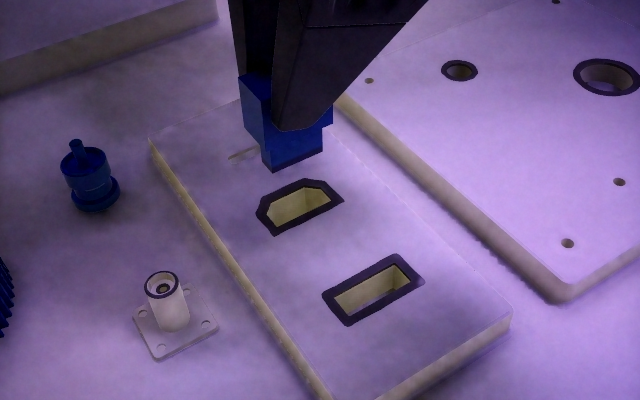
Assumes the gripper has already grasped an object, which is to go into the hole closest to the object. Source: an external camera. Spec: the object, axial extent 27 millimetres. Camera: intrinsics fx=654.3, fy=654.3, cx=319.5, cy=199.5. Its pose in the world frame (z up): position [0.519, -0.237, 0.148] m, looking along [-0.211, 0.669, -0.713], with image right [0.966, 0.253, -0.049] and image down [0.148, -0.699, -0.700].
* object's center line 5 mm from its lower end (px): (289, 140)
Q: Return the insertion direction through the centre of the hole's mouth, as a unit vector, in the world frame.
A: [0.00, 0.00, -1.00]
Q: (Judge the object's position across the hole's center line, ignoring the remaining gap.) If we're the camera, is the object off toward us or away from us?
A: away from us
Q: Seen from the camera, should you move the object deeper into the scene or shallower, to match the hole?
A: Shallower
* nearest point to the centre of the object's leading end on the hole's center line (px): (292, 170)
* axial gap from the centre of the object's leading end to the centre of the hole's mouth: 13 mm
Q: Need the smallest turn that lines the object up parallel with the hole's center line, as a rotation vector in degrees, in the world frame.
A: [0, -2, 0]
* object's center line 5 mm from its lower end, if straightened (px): (289, 140)
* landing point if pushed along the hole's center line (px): (294, 187)
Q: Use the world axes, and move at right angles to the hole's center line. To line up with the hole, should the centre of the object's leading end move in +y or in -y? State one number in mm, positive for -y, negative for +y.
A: 6
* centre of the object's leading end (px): (290, 154)
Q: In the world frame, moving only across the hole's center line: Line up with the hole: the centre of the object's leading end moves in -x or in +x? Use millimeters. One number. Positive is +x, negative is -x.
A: 2
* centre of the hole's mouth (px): (296, 202)
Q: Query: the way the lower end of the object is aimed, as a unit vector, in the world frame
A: [-0.03, 0.00, -1.00]
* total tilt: 1.7°
